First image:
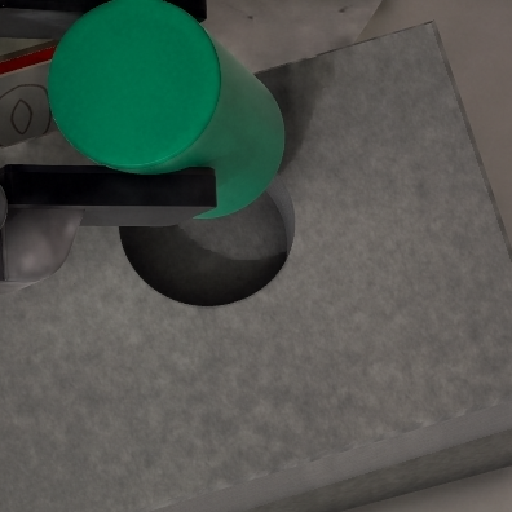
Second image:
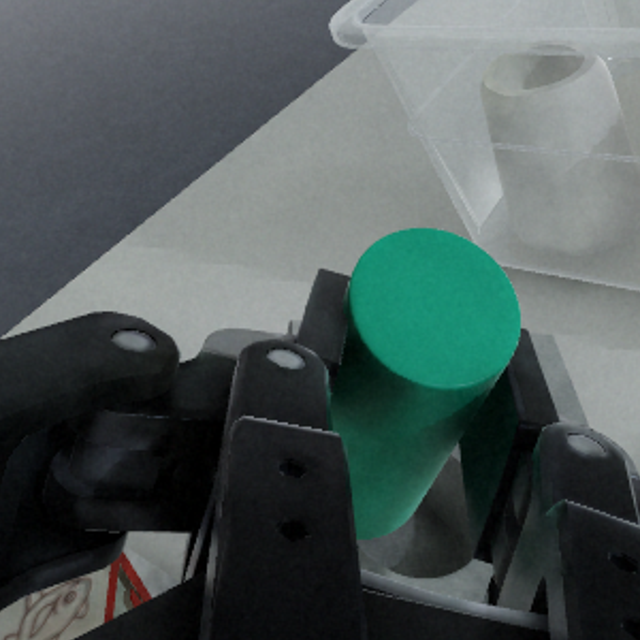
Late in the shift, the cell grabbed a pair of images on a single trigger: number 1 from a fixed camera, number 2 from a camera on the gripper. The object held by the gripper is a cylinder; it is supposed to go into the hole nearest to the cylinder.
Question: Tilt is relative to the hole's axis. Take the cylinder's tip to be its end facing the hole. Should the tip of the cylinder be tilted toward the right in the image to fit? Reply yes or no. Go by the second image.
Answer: yes
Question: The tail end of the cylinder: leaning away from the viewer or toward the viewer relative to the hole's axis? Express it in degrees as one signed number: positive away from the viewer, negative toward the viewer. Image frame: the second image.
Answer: -15
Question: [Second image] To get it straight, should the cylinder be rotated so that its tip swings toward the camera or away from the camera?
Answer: Toward the camera
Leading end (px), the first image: [206, 140]
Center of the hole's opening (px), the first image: [207, 222]
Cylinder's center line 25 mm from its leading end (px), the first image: [174, 118]
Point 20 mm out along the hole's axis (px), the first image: [213, 196]
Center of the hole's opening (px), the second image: [414, 503]
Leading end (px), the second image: [358, 464]
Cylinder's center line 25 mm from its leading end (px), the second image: [386, 408]
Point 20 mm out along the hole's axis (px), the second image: [436, 436]
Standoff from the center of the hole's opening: 7.4 mm
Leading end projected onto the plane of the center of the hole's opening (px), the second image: [351, 488]
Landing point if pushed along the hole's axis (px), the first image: [203, 150]
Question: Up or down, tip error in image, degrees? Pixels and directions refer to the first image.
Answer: Up 5°
